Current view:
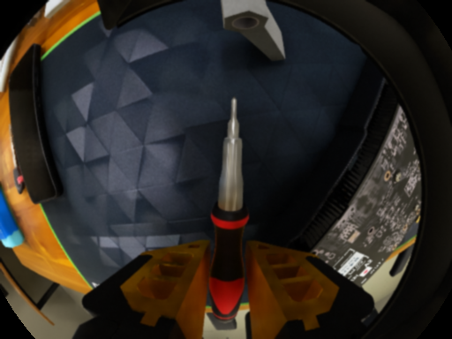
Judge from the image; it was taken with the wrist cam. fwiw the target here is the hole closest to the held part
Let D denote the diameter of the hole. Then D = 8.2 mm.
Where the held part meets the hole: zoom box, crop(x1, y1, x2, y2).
crop(140, 0, 360, 220)
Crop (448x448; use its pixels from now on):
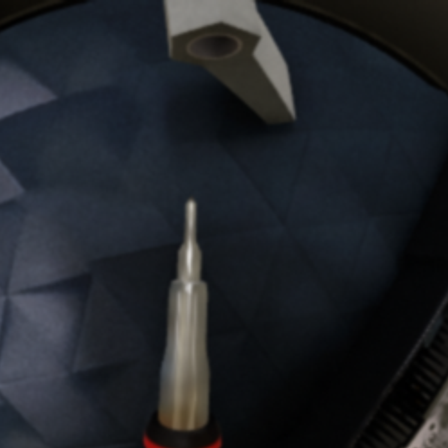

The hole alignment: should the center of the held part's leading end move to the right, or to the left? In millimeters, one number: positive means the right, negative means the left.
6.7

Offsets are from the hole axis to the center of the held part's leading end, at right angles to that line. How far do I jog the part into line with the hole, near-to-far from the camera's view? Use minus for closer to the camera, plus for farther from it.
-6.2 mm

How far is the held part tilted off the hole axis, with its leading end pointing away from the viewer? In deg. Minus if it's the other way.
1

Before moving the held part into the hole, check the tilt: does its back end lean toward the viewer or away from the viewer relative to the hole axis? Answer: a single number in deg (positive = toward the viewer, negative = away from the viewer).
1

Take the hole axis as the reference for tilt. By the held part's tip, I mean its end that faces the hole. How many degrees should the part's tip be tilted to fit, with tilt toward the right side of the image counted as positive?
-7°

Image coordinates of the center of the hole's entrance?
(214, 47)

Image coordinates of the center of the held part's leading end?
(191, 196)

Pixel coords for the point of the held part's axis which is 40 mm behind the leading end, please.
(183, 409)

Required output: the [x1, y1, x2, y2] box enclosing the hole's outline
[189, 35, 238, 57]

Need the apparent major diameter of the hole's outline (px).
49 px

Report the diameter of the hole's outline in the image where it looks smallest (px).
22 px

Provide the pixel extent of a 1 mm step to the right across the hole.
6.0

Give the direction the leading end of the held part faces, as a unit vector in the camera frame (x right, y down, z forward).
[0.03, -0.96, -0.27]

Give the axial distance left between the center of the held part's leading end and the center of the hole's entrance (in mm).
25.9 mm

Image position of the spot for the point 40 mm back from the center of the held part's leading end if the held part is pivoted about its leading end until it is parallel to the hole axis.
(207, 407)

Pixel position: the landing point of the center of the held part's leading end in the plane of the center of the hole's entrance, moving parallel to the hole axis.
(177, 66)
